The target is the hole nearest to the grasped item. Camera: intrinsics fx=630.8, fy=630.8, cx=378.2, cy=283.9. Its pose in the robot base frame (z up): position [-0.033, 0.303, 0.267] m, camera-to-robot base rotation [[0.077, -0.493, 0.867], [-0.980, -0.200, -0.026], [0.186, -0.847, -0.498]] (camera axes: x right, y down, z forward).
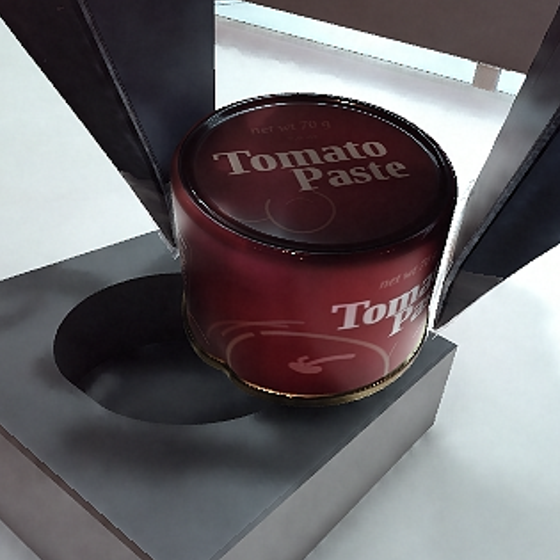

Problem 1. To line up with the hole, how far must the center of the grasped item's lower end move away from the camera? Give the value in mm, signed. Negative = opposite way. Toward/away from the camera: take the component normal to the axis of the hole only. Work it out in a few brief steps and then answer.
Leading end at (308,306), hole at (192,336)
Gap along the axis ≈ 9.8 mm
Pushed straight in, it lands at (302,341)
Its miss has a component of 4.9 px away from the camera
Scale that way ≈ 2.63 px/mm
Offset = 4.9 / 2.63 = 1.9 mm
=> -1.9
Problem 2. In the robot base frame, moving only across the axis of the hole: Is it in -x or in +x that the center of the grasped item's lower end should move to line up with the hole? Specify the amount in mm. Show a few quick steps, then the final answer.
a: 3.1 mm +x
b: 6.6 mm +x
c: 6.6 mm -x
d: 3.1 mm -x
Move right ≈ -24.7 mm, along [0.19, -0.98, 0.00]
Move away from the camera ≈ -1.9 mm, along [0.98, 0.19, 0.00]
x: -24.7 × 0.19 + -1.9 × 0.98 = -6.6 mm
=> c
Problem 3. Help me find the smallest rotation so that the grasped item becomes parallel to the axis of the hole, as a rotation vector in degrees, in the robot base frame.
[2, 15, 0]
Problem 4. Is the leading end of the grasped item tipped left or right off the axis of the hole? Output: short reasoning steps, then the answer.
Leading end at (308,306)
30 mm back along its center line: (316,200)
If it were straight, that would be at (327,182)
The difference has a component of 12.5 px left
At about 5.1 px/mm, that's 12.5 / 5.1 = 2.5 mm
Its back end leans asin(2.5 / 30) = 5° that way, so its leading end points right
=> Right
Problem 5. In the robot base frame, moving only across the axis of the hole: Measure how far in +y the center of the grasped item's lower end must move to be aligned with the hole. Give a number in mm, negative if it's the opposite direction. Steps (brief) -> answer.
Move right ≈ -24.7 mm, along [0.19, -0.98, 0.00]
Move away from the camera ≈ -1.9 mm, along [0.98, 0.19, 0.00]
y: -24.7 × -0.98 + -1.9 × 0.19 = 23.8 mm
=> 23.8
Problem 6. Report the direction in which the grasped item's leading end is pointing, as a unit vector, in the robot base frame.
[0.26, -0.03, -0.97]
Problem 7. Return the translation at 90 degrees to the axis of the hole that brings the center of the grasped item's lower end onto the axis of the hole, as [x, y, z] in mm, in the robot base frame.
[-6.6, 23.9, 0.0]
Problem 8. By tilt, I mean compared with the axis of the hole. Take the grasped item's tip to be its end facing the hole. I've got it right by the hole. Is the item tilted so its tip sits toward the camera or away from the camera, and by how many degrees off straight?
Tip away from the camera, 14°
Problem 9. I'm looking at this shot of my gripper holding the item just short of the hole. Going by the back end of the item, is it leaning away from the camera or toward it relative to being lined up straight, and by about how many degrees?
Toward the camera, 14°
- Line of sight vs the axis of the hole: 53 degrees
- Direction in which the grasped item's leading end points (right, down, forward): [-0.13, 0.70, 0.70]
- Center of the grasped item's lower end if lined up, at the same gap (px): (193,300)
